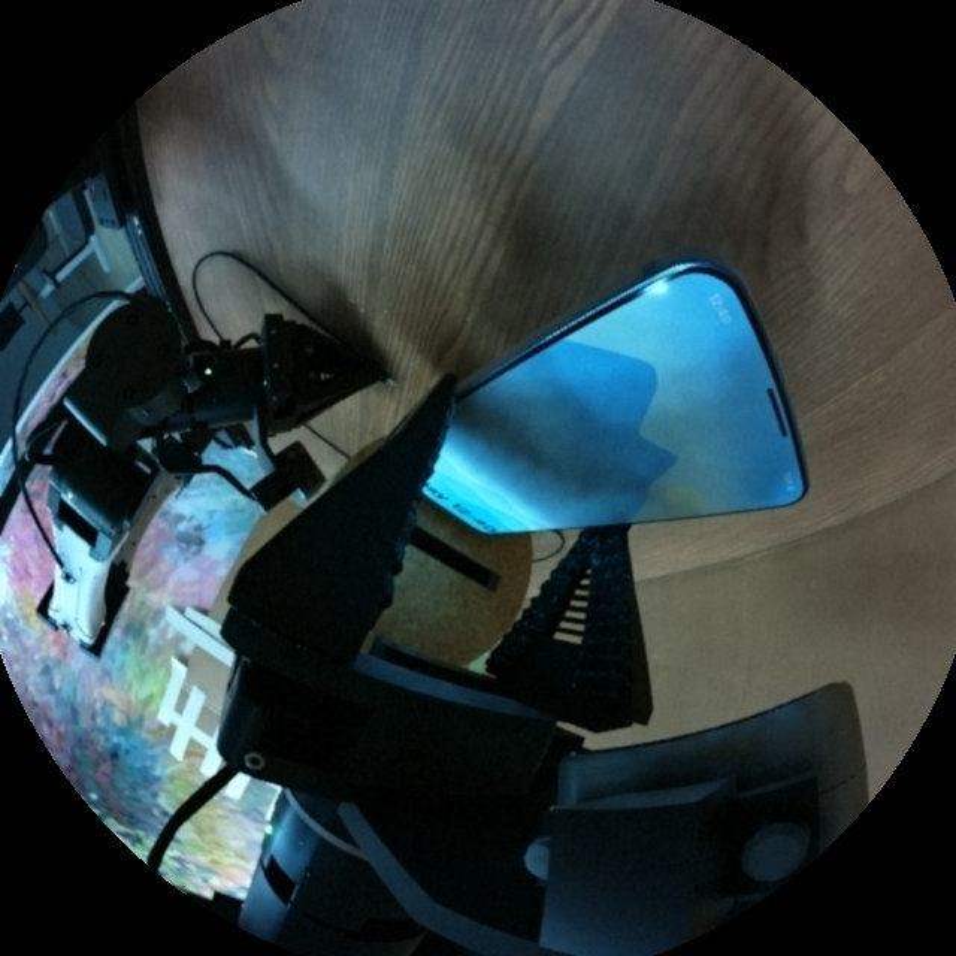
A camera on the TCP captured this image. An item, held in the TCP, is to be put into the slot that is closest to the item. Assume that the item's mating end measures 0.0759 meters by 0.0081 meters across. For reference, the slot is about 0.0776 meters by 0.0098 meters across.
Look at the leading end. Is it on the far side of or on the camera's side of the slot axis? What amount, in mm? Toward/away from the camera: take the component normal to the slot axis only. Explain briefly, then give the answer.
Leading end at (433, 492), slot at (441, 551)
Gap along the axis ≈ 17.8 mm
Pushed straight in, it lands at (418, 497)
Its miss has a component of 14.6 px towards the camera
Scale that way ≈ 1.56 px/mm
Offset = 14.6 / 1.56 = 9.4 mm
Answer: camera's side, 9.4 mm

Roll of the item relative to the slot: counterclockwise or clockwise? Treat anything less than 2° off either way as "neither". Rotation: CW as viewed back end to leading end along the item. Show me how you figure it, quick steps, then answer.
Across its leading end, its midline runs from (380, 456) to (480, 524)
Matched to the slot, that would run from (381, 455) to (480, 524)
So it's rolled about 0°
Answer: neither

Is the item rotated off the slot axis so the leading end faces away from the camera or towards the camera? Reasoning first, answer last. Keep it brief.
If it were straight, the item would be seen about 29° from end-on
It's seen about 28° from end-on
Its back end leans 29 - 28 = 1° towards the camera, so its leading end points away from the camera
Answer: away
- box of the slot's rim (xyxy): [380, 508, 492, 586]
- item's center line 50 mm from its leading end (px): (489, 477)
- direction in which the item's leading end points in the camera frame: [-0.56, 0.16, 0.82]
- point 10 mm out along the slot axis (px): (450, 551)
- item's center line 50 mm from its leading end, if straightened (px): (492, 474)
